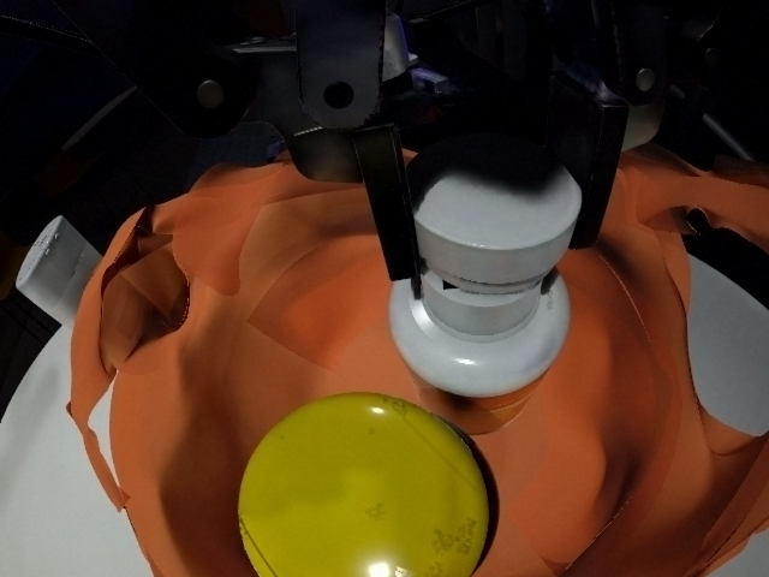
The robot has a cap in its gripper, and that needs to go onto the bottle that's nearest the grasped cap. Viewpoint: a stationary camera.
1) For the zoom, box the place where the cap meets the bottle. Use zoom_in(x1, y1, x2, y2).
zoom_in(380, 120, 620, 360)
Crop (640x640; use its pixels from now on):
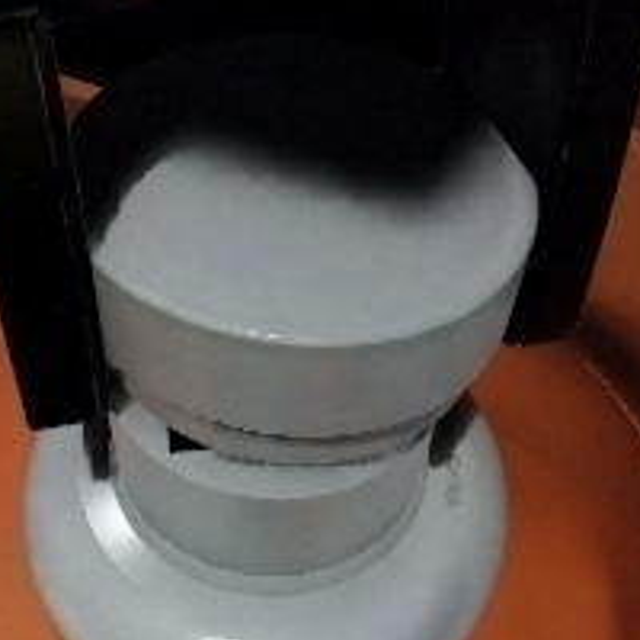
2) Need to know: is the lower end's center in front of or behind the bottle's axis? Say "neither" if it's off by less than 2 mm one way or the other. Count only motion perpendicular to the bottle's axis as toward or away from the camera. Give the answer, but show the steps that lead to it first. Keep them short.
Lower end at (289, 297), bottle at (274, 345)
Gap along the axis ≈ 1.7 mm
Pushed straight on, it lands at (289, 310)
Its miss has a component of 36.3 px away from the viewer
Scale that way ≈ 8.12 px/mm
Offset = 36.3 / 8.12 = 4.5 mm
So: Behind
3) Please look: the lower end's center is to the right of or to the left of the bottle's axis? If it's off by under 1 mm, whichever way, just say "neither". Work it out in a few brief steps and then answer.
Lower end at (289, 297), bottle at (274, 345)
Gap along the axis ≈ 1.7 mm
Pushed straight on, it lands at (289, 310)
Its miss has a component of 13.9 px to the right
Scale that way ≈ 10.73 px/mm
Offset = 13.9 / 10.73 = 1.3 mm
So: Right
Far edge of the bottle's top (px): (278, 225)
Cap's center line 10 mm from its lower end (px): (295, 215)
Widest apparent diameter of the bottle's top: 349 px
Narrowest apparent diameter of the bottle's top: 272 px
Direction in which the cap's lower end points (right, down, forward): [0.18, 0.56, 0.81]
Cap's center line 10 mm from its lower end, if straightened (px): (292, 216)
